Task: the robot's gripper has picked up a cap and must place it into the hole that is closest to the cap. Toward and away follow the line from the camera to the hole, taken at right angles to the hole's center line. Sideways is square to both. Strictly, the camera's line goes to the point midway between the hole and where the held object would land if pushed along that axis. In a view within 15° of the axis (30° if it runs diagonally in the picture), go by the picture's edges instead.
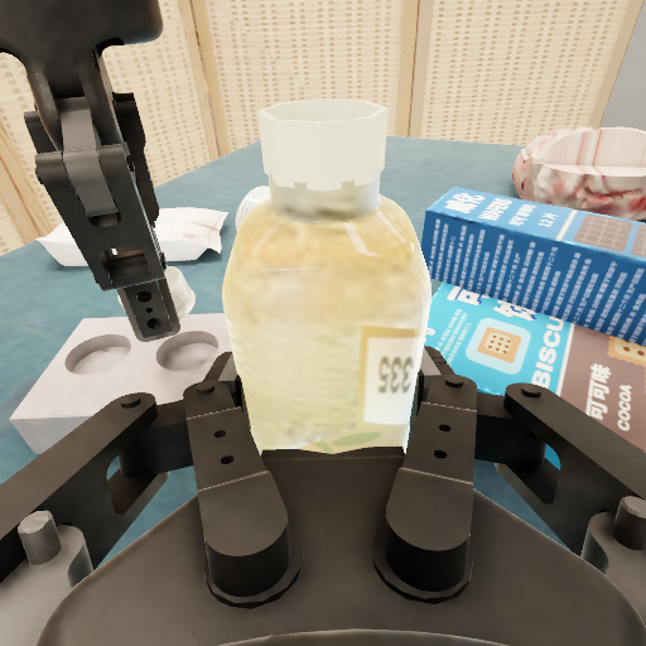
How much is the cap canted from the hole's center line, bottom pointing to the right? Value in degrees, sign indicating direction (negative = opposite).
11
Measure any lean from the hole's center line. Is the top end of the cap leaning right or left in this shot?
Left.
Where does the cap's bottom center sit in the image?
[164, 309]
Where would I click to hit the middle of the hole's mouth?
[187, 349]
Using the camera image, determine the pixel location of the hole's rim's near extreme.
[193, 368]
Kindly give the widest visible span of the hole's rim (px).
64
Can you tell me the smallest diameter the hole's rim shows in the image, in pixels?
37
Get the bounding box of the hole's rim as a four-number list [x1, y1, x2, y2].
[155, 330, 218, 370]
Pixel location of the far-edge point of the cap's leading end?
[160, 293]
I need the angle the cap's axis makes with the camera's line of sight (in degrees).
60
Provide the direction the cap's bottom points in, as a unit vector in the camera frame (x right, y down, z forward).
[0.21, 0.73, 0.65]
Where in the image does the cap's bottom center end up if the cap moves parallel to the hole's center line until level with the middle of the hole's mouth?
[178, 351]
